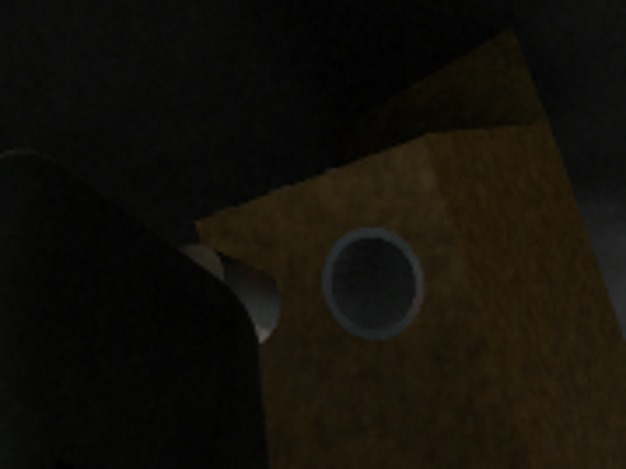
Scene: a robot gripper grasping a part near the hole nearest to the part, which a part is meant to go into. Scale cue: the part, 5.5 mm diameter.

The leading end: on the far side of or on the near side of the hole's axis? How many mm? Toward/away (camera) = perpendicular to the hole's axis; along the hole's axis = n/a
near side, 0.3 mm
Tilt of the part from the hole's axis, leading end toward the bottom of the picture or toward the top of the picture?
down
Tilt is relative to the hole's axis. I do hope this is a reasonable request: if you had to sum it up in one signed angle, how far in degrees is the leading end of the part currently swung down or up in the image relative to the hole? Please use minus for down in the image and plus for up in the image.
-20°
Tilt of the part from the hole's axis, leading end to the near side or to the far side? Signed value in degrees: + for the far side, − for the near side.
-2
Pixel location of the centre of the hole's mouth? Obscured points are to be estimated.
(372, 283)
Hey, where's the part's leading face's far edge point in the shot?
(215, 318)
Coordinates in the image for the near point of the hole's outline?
(414, 273)
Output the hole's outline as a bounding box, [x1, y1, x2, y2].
[330, 236, 415, 330]
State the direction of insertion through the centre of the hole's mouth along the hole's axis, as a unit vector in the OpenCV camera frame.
[0.46, 0.03, 0.89]
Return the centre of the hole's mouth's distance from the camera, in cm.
15.3 cm
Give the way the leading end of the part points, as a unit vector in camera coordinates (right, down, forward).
[0.54, 0.34, 0.77]
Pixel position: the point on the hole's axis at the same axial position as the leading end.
(246, 314)
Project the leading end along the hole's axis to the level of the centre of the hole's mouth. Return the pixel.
(376, 279)
